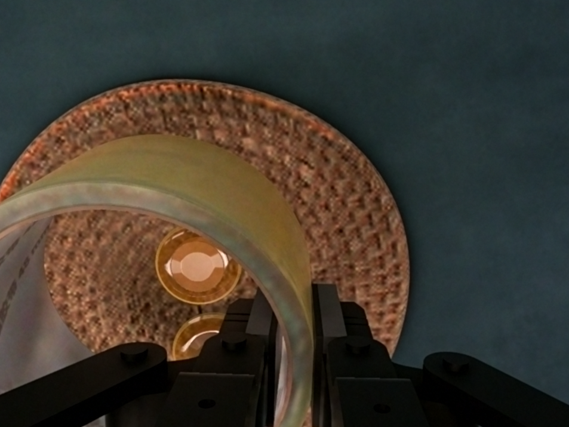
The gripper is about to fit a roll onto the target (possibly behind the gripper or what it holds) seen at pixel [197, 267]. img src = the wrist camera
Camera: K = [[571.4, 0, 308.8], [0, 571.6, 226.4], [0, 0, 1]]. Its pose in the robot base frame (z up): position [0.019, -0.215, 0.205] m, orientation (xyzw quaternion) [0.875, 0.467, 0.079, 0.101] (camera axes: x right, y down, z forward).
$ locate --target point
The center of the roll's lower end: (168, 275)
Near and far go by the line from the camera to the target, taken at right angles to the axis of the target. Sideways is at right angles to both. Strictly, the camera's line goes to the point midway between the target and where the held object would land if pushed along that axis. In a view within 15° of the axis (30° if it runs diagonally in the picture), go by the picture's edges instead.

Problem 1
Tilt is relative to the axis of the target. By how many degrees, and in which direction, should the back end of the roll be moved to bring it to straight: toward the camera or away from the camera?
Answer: 5°, toward the camera
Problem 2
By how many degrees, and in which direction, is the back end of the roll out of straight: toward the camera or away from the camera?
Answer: 5°, away from the camera
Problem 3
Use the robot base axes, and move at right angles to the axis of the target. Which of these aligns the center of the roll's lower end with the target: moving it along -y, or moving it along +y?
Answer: +y
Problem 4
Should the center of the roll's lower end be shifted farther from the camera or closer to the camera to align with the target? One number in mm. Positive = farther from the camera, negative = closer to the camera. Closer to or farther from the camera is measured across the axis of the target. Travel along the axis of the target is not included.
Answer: 0.4
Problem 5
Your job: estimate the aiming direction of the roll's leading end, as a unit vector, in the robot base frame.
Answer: [-0.06, 0.07, -1.00]
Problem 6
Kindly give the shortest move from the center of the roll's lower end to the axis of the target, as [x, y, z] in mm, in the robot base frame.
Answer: [6.4, 2.9, 0.0]
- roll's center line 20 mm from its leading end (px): (153, 304)
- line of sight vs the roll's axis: 27°
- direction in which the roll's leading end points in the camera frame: [-0.02, -0.33, 0.94]
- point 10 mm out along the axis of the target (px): (192, 276)
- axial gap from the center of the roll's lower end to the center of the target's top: 19.0 mm
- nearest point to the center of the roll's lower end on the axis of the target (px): (188, 286)
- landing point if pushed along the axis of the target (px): (179, 257)
